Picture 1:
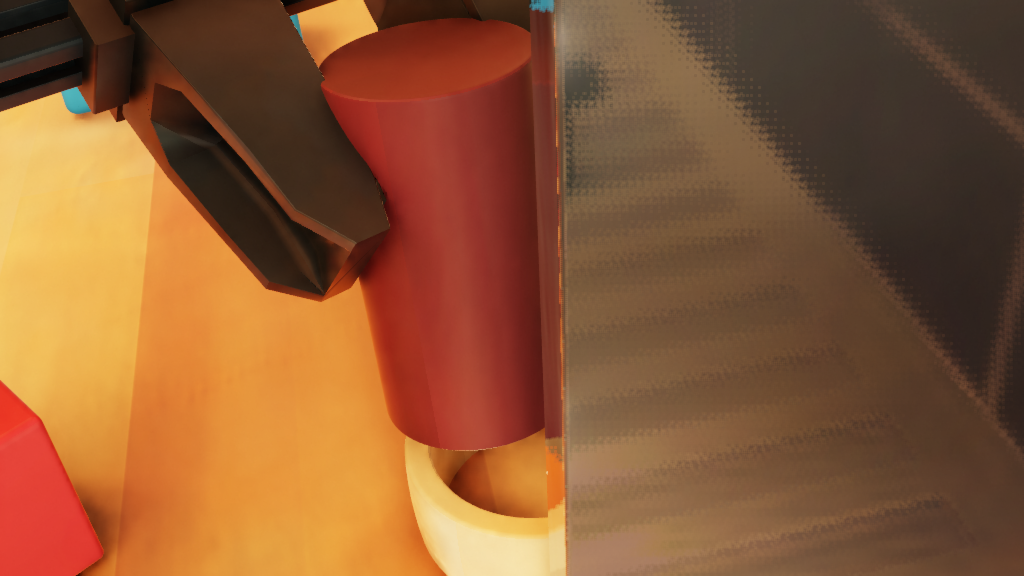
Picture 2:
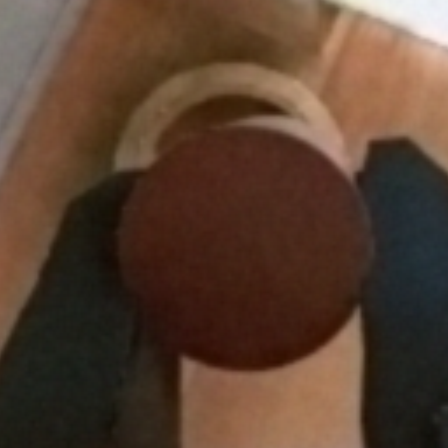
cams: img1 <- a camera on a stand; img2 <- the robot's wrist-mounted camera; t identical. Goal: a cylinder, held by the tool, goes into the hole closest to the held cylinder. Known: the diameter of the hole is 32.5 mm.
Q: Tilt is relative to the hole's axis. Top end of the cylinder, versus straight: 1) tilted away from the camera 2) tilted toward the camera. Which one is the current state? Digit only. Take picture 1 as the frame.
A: 1

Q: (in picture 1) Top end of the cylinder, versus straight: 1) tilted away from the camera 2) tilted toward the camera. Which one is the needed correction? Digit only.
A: 2

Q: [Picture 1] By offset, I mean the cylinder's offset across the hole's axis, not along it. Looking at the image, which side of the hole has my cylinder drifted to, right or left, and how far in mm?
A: Left, 7.7 mm
